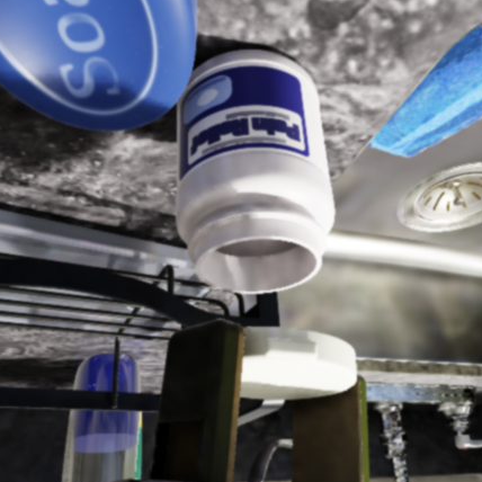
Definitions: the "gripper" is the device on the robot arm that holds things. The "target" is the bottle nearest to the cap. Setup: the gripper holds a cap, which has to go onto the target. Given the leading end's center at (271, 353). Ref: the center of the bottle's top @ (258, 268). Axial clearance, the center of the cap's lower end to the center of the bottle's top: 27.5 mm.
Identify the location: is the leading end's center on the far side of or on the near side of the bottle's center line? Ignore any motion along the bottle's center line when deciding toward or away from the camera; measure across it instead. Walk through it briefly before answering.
Leading end at (271, 353), bottle at (258, 268)
Gap along the axis ≈ 27.5 mm
Pushed straight on, it lands at (264, 260)
Its miss has a component of 6.9 px to the near side
Scale that way ≈ 1.55 px/mm
Offset = 6.9 / 1.55 = 4.5 mm
Final answer: Near side

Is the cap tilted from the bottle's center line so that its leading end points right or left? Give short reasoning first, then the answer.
Leading end at (271, 353)
10 mm back along its center line: (270, 391)
If it were straight, that would be at (274, 391)
The difference has a component of 3.7 px left
At about 3.93 px/mm, that's 3.7 / 3.93 = 0.9 mm
Its tail end leans asin(0.9 / 10) = 5° that way, so its leading end points right
Final answer: Right
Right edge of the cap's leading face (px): (354, 355)
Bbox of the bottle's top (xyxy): [195, 236, 322, 293]
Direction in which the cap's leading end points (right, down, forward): [0.03, -0.91, 0.41]
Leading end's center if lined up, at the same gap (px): (265, 358)
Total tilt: 5°
